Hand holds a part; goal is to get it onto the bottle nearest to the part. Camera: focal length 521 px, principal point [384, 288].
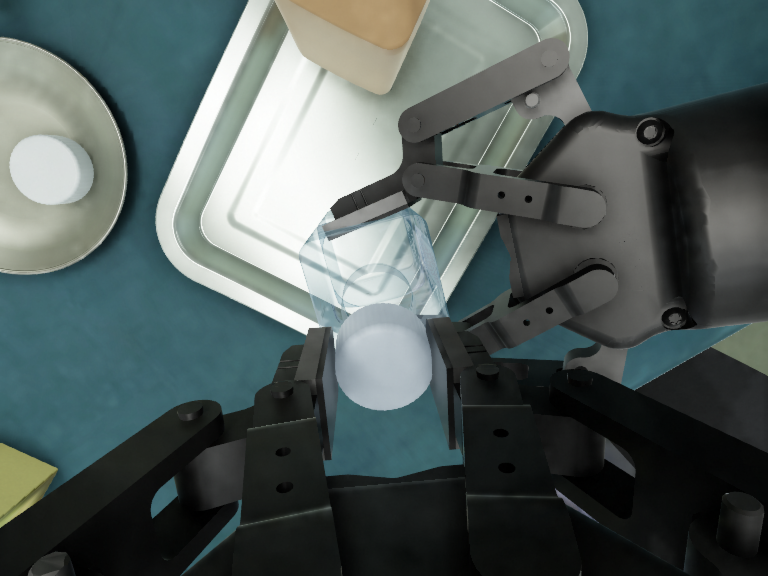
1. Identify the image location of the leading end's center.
[382, 344]

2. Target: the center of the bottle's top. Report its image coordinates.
[376, 295]

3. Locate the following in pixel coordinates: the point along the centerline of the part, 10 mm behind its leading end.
[384, 360]

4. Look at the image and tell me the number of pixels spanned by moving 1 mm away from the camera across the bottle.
2.8

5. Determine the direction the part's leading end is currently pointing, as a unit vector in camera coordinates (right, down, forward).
[-0.05, -0.37, 0.93]

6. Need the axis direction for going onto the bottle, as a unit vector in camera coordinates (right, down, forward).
[-0.04, -0.22, 0.97]

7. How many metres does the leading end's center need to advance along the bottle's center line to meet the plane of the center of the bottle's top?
Can't tell exactly when looking along the axis: about 0.0110 to 0.0300 m. A look from the side would help.

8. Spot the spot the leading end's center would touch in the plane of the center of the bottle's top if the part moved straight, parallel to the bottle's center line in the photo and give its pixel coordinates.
[380, 326]

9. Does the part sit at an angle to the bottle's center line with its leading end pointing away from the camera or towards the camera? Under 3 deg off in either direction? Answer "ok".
Towards

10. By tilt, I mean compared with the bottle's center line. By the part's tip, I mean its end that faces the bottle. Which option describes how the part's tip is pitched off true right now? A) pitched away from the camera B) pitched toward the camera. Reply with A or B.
B

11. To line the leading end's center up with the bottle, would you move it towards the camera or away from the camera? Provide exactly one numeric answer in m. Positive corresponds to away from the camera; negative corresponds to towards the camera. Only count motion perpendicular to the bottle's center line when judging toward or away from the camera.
-0.0112

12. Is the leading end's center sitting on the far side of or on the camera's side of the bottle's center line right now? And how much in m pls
0.0112 m to the far side

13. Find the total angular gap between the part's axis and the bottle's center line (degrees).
9
